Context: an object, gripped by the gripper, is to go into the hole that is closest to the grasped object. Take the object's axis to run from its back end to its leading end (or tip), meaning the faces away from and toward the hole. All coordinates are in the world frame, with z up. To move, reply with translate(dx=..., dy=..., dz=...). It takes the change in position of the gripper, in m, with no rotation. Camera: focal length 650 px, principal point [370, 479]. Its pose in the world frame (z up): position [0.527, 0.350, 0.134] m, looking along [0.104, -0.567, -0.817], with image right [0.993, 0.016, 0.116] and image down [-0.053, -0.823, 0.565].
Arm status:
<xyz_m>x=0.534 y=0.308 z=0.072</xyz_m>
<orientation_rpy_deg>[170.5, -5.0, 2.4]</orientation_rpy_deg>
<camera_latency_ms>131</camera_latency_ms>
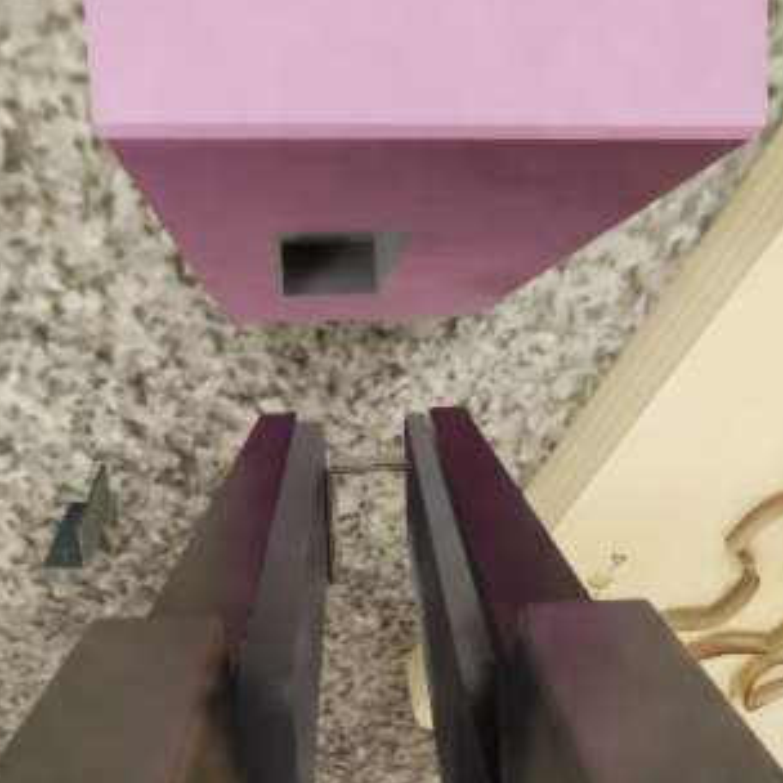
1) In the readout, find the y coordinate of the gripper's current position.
0.308 m
